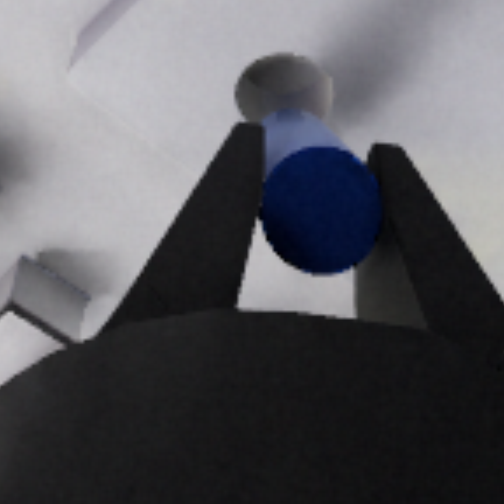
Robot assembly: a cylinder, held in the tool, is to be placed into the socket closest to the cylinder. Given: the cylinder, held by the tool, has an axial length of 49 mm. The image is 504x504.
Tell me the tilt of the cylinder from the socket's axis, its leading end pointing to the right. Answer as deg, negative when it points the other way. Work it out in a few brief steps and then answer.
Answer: Leading end at [291, 154]
30 mm back along its center line: [308, 184]
If it were straight, that would be at [294, 281]
The difference has a component of 15.2 px to the right
At about 6.94 px/mm, that's 15.2 / 6.94 = 2.2 mm
Its tail end leans asin(2.2 / 30) = 4° that way, so its leading end points to the left
=> -4
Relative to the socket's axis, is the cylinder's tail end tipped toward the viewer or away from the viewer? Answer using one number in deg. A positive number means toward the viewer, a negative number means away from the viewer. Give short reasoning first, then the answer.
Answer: If it were straight, the cylinder would be seen about 37° from end-on
It's seen about 9° from end-on
Its tail end leans 37 - 9 = 28° toward the viewer, so its leading end points away from the viewer
=> 28
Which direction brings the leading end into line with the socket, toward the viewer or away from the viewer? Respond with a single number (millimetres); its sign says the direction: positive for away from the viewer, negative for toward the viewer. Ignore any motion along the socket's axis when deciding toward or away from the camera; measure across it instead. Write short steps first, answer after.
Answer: Leading end at [291, 154], socket at [283, 95]
Gap along the axis ≈ 8.9 mm
Pushed straight in, it lands at [291, 124]
Its miss has a component of 29.9 px away from the viewer
Scale that way ≈ 4.65 px/mm
Offset = 29.9 / 4.65 = 6.4 mm
=> -6.4
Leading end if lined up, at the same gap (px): [284, 124]
